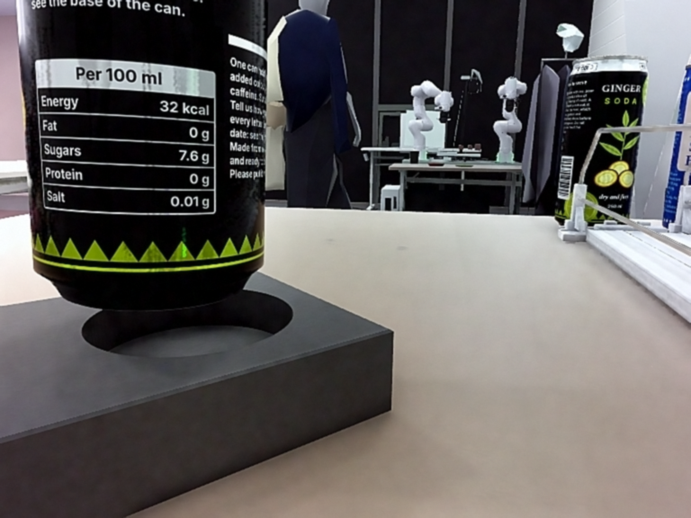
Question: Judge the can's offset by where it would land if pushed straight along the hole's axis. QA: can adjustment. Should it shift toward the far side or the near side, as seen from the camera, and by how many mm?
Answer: Far side, 5.4 mm
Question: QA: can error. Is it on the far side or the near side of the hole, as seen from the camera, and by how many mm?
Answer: Near side, 5.4 mm
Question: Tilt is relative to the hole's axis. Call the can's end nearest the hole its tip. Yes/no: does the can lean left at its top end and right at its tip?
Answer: no
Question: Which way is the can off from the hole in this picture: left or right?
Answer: left
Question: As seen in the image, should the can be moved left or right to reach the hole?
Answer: Right
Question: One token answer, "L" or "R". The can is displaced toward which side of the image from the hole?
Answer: L
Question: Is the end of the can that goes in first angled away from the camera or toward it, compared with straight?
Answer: toward
